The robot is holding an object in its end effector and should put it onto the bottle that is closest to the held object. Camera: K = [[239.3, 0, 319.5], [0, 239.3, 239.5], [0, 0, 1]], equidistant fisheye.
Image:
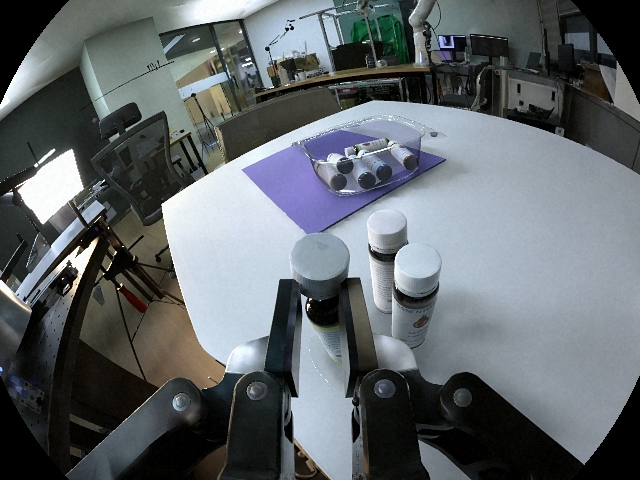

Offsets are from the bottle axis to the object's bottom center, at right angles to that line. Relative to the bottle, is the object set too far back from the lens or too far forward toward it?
Too far forward toward the lens, 4 mm.

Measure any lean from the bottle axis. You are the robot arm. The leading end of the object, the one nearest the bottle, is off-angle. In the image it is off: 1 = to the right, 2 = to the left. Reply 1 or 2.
2

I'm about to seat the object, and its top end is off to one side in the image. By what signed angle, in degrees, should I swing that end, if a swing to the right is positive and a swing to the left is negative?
-10°

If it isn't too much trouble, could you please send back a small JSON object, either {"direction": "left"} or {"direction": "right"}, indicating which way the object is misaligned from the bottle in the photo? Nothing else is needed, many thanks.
{"direction": "right"}

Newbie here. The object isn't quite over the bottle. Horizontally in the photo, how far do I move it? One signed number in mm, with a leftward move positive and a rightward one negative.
+1 mm

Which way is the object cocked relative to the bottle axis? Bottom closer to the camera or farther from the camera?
farther

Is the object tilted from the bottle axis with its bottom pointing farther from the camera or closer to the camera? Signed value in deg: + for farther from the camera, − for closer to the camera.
12
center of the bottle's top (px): [324, 293]
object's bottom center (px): [319, 275]
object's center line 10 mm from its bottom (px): [319, 260]
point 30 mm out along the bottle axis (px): [306, 246]
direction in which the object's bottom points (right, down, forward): [0.00, 0.65, 0.76]
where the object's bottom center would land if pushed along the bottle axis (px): [328, 298]
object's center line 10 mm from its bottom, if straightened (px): [313, 258]
